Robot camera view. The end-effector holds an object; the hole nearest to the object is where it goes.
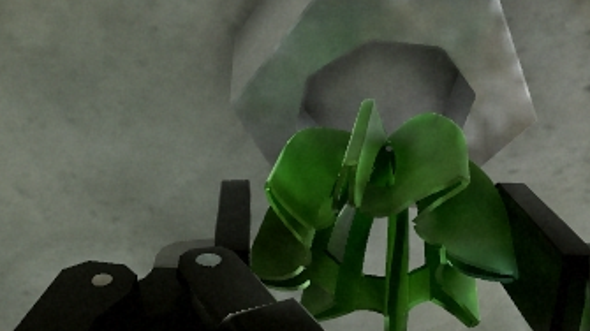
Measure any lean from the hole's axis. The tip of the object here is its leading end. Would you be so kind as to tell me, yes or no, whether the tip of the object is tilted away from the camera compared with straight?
Yes

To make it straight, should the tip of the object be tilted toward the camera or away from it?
The tip should be tilted 9.5° toward the camera.

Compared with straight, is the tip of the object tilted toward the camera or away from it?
The tip is tilted 9.5° away from the camera.

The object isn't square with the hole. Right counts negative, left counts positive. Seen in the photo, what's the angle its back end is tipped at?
10.8°

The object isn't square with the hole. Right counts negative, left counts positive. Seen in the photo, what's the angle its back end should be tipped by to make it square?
-10.8°

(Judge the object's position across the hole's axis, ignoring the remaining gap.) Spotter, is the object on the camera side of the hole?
No

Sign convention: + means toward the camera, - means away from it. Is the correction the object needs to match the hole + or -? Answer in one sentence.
The correction is +.

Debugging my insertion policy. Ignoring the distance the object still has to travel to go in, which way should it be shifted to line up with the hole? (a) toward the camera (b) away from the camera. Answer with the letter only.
a
